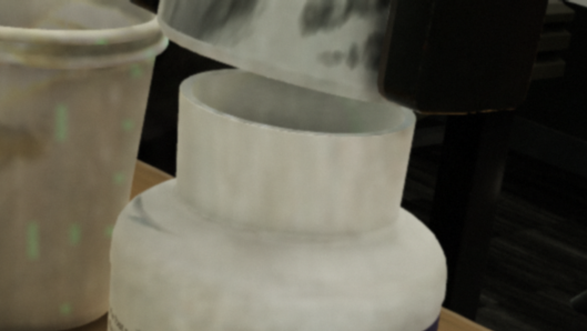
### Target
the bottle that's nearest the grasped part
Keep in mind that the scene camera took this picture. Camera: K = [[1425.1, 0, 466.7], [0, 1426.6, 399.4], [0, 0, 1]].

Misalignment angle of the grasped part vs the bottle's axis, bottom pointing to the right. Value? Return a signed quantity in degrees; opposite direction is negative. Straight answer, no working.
-7
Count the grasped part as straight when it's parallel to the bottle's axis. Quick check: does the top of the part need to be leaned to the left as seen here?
Yes.
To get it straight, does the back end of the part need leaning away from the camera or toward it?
Toward the camera
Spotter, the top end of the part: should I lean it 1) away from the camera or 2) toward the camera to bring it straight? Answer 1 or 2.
2
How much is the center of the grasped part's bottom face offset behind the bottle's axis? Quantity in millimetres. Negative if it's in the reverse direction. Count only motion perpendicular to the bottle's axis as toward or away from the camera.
0.3
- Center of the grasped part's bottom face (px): (303, 68)
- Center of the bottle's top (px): (299, 100)
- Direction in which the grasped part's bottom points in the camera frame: [-0.26, 0.92, 0.30]
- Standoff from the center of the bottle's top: 4.1 mm
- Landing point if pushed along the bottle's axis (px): (299, 99)
